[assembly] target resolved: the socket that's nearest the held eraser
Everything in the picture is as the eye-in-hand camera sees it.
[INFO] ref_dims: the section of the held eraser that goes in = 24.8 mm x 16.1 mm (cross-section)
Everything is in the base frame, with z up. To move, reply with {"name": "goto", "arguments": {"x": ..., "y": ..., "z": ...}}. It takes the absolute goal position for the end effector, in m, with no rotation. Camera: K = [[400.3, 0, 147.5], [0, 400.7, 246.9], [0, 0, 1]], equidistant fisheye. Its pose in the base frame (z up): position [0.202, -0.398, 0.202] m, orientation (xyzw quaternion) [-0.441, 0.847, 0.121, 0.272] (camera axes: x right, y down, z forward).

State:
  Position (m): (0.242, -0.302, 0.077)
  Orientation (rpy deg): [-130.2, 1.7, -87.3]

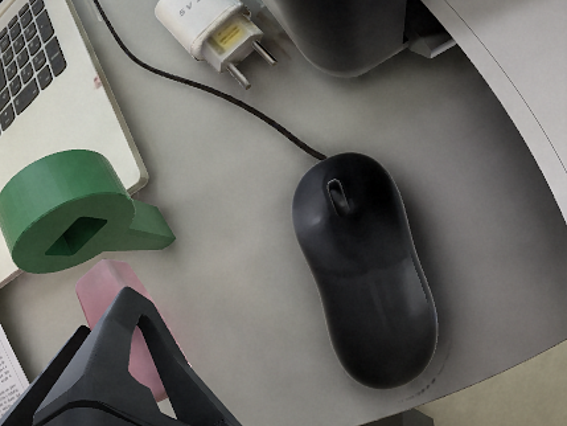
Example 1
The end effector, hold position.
{"name": "goto", "arguments": {"x": 0.242, "y": -0.302, "z": 0.077}}
